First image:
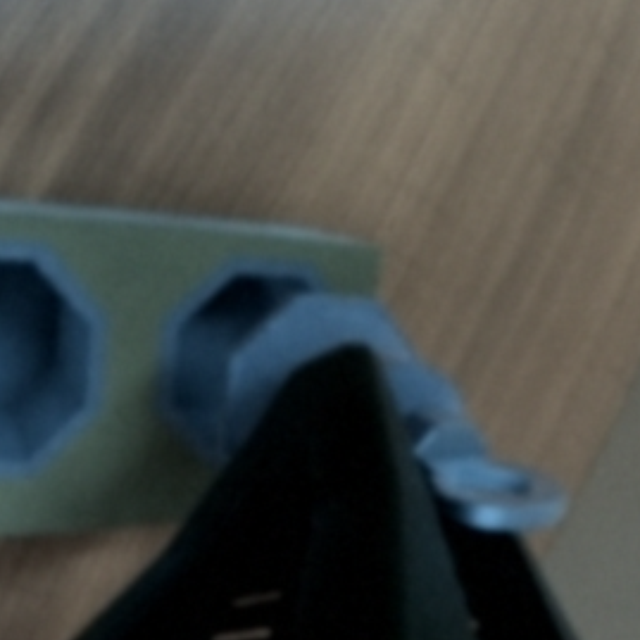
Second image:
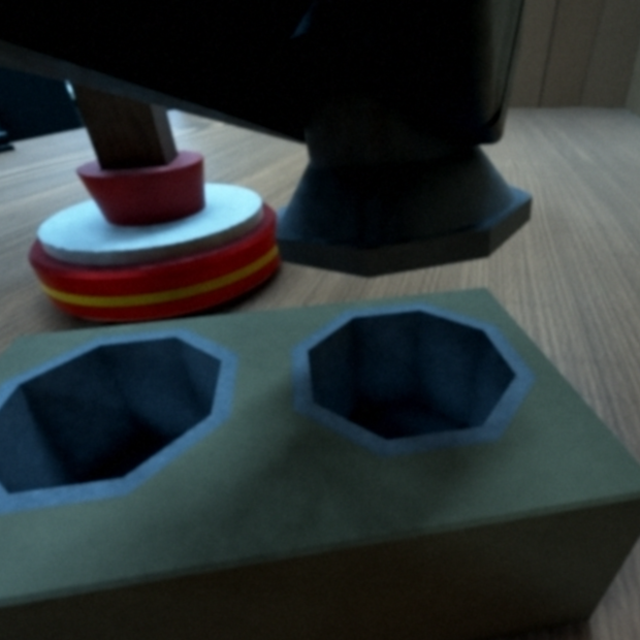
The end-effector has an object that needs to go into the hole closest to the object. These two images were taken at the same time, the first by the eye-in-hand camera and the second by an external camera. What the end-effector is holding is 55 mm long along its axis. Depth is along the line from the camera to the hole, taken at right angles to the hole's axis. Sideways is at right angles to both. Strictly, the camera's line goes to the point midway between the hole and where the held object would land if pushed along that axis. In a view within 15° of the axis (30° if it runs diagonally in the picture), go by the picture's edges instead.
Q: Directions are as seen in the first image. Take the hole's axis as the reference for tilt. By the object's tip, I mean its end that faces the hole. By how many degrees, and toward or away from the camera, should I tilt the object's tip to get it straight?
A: 5.5 degrees, toward the camera.
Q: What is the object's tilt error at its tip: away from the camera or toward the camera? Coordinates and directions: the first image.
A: The tip is off by 5.5° away from the camera.
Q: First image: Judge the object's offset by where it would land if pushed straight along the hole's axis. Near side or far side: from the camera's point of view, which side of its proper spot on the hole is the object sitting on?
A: Near side
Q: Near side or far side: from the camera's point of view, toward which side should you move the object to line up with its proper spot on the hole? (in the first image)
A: Far side
